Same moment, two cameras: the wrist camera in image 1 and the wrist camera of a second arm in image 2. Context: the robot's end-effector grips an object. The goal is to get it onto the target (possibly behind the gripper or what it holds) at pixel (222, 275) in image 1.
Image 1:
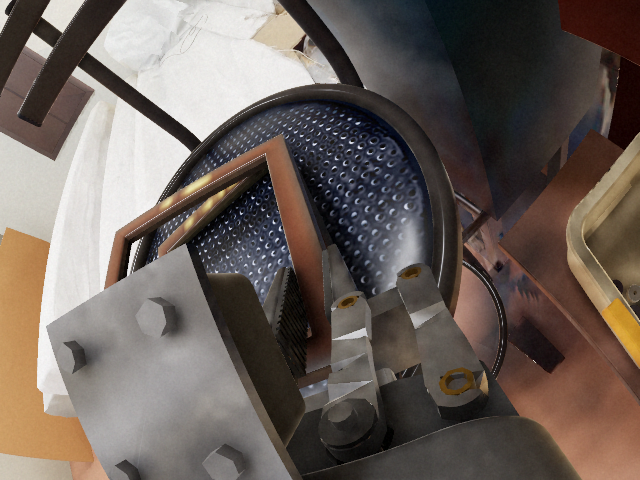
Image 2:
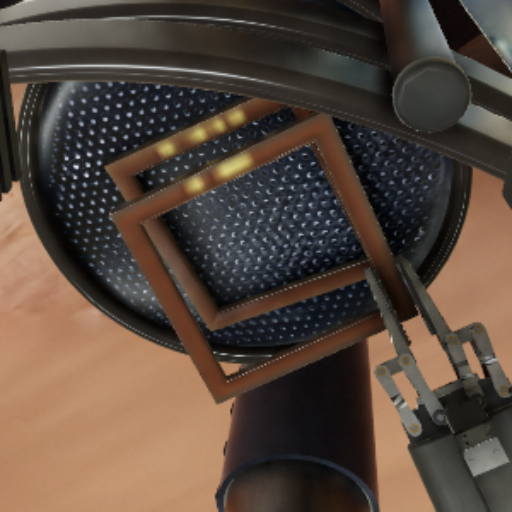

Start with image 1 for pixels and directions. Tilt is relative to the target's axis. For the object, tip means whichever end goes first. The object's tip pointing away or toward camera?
away
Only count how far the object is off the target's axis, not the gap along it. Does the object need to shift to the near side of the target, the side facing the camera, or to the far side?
far
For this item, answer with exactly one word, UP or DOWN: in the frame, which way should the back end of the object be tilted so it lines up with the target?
DOWN
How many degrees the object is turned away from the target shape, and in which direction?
2° clockwise
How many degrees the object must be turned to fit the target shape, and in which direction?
2° counterclockwise
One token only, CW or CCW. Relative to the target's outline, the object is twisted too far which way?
CW
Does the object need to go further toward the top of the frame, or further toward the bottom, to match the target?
Further toward the top
